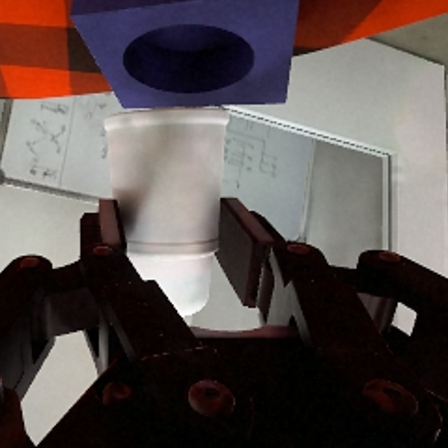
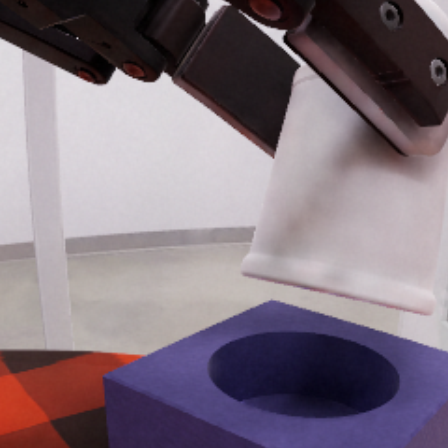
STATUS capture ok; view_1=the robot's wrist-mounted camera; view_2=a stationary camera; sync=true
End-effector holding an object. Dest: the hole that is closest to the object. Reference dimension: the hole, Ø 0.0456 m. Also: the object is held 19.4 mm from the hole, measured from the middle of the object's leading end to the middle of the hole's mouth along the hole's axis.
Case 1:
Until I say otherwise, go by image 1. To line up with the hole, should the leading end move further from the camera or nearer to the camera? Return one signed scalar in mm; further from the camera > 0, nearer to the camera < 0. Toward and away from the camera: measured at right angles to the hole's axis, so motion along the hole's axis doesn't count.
-2.5
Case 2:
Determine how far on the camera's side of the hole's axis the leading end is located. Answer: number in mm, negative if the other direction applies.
-2.5
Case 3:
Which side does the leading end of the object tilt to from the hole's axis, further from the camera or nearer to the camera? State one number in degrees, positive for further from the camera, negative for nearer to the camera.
-19
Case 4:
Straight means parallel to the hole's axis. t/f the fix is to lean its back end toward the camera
true
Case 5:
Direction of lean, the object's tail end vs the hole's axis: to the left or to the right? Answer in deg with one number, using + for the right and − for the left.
+7
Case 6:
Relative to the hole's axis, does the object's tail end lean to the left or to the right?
Right
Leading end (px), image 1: (164, 114)
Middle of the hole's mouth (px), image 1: (185, 63)
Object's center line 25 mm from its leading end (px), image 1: (165, 184)
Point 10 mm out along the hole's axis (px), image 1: (183, 88)
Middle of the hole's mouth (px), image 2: (304, 368)
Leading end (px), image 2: (336, 295)
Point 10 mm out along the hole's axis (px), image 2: (307, 329)
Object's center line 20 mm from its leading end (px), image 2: (353, 207)
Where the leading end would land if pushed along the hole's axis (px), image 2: (328, 374)
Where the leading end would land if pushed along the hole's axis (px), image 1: (169, 66)
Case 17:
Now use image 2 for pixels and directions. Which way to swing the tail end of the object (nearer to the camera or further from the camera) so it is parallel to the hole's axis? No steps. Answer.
Nearer
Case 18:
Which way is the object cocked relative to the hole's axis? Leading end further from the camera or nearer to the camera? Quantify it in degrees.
19° nearer
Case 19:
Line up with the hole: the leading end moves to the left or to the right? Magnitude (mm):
5.8 mm left
